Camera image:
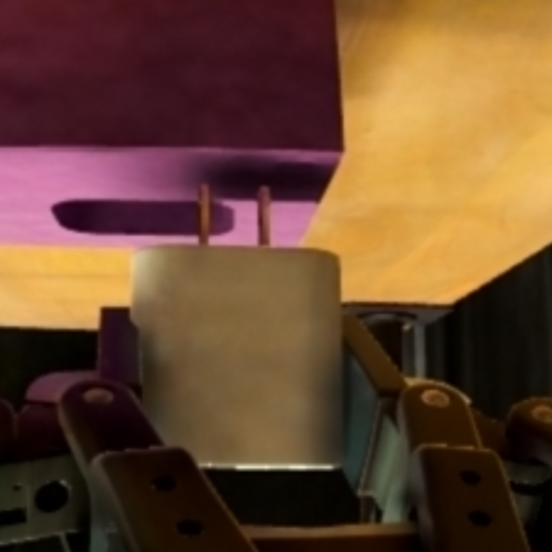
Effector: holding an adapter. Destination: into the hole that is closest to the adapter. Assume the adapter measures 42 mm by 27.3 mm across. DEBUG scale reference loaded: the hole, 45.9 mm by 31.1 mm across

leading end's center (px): (233, 187)
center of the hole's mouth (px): (144, 219)
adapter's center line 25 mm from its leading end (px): (233, 304)
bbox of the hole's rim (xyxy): [50, 199, 236, 236]
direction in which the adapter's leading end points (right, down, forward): [0.04, -0.98, 0.20]
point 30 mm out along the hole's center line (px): (139, 337)
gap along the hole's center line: 2 mm
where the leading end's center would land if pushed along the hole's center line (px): (233, 176)
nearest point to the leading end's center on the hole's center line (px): (144, 228)
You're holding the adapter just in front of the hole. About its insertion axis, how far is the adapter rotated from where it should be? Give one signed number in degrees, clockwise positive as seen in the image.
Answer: +5°
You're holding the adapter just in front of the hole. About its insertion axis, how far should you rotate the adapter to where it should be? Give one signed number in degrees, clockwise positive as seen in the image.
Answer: -5°
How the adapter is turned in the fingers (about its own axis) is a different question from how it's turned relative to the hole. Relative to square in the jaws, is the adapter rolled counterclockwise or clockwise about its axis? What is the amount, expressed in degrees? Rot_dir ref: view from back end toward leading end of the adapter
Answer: 3 deg counterclockwise
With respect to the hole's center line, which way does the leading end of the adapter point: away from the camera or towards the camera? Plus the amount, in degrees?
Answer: 0 deg
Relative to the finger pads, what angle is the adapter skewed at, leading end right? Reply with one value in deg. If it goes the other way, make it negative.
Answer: 1
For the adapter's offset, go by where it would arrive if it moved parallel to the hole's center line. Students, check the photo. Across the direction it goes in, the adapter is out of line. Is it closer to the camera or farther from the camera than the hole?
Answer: Closer
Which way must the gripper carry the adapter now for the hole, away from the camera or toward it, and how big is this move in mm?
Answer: Away from the camera, 33 mm.
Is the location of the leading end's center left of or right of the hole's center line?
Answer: right
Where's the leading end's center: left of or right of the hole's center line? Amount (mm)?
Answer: 20 mm right
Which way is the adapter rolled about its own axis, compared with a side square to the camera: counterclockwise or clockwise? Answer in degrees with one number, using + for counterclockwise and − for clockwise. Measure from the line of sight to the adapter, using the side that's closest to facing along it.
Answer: -7
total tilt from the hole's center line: 1 deg
